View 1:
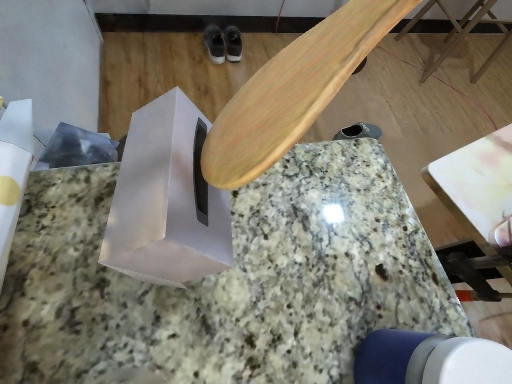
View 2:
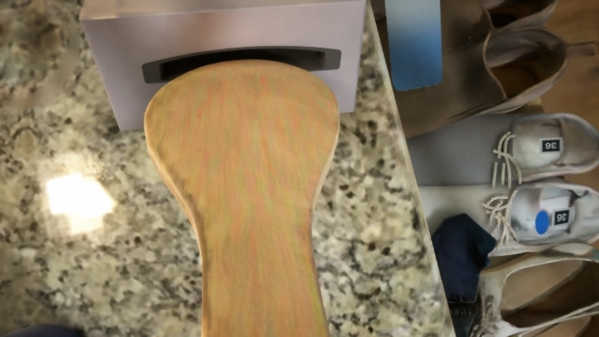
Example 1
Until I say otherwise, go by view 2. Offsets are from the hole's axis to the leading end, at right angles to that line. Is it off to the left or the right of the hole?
left
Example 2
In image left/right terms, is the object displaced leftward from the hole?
Yes
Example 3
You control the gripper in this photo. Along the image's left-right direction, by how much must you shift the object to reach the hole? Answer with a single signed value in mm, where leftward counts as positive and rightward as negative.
-1.9 mm
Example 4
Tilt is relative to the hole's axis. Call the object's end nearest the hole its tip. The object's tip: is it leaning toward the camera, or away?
away
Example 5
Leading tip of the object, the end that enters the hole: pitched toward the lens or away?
Away
